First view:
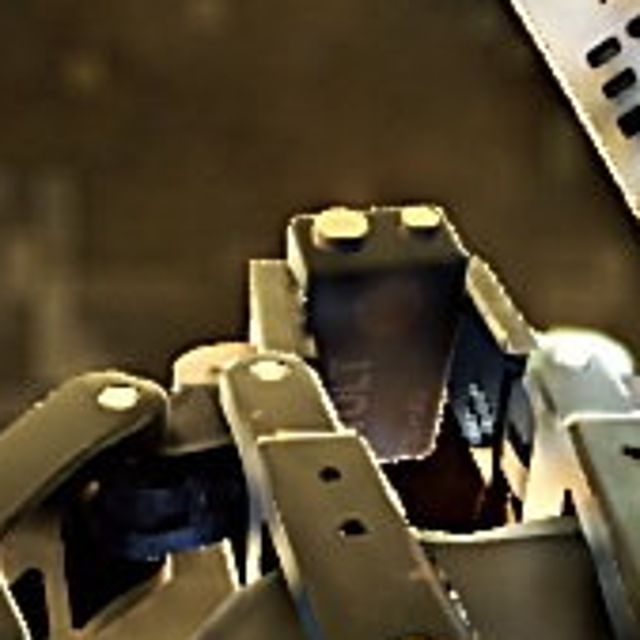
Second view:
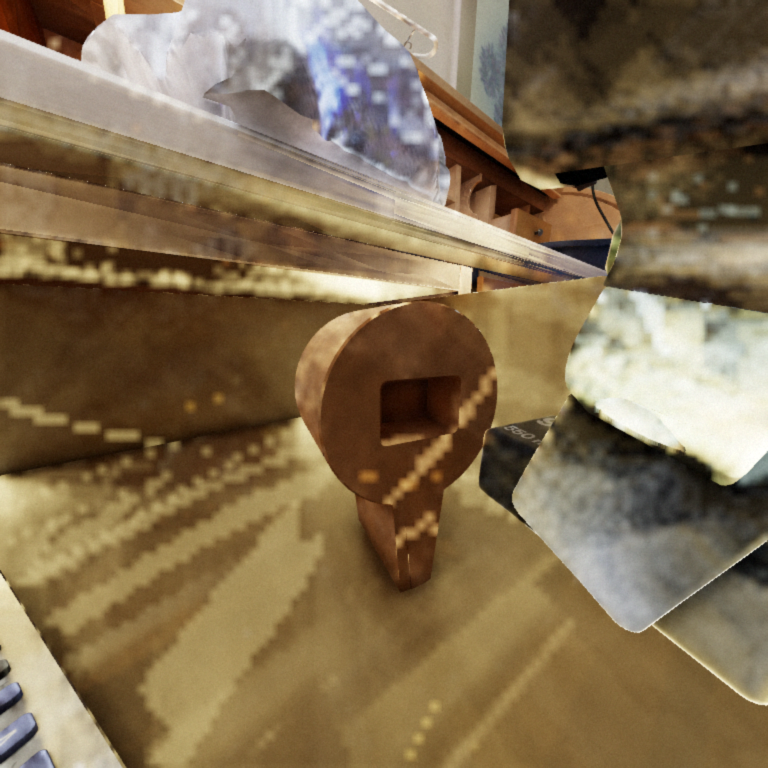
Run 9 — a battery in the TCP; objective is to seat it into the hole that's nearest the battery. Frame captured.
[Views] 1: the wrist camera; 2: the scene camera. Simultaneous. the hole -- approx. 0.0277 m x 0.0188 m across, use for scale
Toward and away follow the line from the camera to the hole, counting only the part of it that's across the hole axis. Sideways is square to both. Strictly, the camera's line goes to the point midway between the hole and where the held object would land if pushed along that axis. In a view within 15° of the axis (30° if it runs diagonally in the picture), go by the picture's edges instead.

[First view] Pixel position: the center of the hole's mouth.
(438, 515)
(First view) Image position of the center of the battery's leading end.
(354, 434)
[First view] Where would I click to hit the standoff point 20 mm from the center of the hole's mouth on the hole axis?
(456, 451)
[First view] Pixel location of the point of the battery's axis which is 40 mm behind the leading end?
(376, 260)
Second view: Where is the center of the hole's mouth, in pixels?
(422, 409)
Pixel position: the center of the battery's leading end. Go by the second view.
(514, 448)
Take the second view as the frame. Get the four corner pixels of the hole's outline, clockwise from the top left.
(380, 381), (461, 374), (458, 432), (380, 447)
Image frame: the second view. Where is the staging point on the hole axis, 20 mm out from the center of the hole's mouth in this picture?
(471, 431)
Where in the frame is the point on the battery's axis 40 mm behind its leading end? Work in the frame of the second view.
(758, 578)
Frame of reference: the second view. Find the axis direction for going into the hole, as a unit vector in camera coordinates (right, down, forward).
[-0.43, -0.18, 0.88]
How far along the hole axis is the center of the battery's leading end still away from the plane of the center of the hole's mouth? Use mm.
19 mm
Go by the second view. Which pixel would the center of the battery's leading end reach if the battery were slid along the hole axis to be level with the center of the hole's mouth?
(466, 426)
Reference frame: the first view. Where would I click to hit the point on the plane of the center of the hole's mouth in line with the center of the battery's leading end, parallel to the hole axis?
(345, 494)
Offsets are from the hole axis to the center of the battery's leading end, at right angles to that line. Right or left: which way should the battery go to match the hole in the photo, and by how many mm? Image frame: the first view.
Right, 19 mm
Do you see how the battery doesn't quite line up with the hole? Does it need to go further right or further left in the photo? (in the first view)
It needs to go further right.
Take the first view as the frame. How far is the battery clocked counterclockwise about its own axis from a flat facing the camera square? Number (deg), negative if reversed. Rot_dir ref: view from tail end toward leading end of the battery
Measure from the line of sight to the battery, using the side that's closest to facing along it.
19
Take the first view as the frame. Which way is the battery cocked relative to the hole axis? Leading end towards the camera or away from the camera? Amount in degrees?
towards, 4°
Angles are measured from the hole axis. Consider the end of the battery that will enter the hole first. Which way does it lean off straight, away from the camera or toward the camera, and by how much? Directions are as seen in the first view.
Toward the camera, 4°
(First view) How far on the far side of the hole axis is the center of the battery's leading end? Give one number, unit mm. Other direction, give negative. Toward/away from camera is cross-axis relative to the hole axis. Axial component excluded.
1
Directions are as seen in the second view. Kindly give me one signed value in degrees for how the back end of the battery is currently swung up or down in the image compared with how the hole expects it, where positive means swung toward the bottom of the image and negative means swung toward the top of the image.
+4°
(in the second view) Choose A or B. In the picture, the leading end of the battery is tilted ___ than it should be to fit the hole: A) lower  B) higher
B
